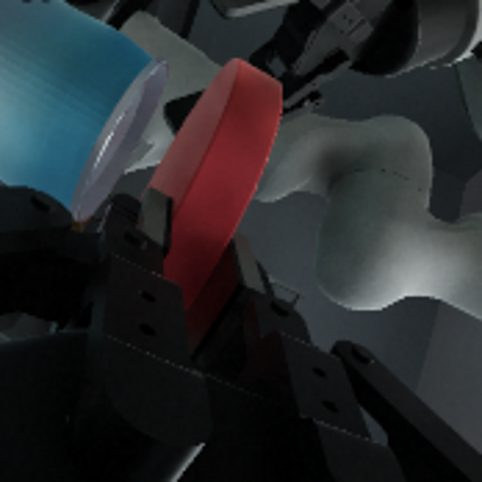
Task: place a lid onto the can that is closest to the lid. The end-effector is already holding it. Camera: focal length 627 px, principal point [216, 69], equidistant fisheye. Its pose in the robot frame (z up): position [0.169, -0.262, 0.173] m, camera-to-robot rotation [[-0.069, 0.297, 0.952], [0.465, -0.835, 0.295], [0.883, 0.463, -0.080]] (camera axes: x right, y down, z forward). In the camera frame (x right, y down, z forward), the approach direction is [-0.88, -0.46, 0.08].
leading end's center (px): [158, 193]
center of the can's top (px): [125, 143]
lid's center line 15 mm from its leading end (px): [201, 215]
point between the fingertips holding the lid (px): [178, 252]
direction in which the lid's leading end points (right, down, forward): [-0.87, -0.49, -0.10]
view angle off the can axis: 81°
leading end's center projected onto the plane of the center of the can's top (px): [123, 174]
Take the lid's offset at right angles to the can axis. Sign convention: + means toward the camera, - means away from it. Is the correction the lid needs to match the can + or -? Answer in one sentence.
The correction is +.
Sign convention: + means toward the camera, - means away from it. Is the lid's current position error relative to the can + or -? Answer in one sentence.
The error is -.
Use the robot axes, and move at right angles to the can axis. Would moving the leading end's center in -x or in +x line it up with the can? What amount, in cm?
Hard to tell from this view: probably between 3.50 cm -x and 1.90 cm -x. I'd look again from closer, or from another side.
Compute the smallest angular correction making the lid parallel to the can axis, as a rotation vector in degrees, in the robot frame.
[1, -10, 0]
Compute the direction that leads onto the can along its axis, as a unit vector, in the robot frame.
[0.00, 0.00, -1.00]
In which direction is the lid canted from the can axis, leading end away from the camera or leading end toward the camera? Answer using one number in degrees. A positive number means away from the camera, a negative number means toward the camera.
-10
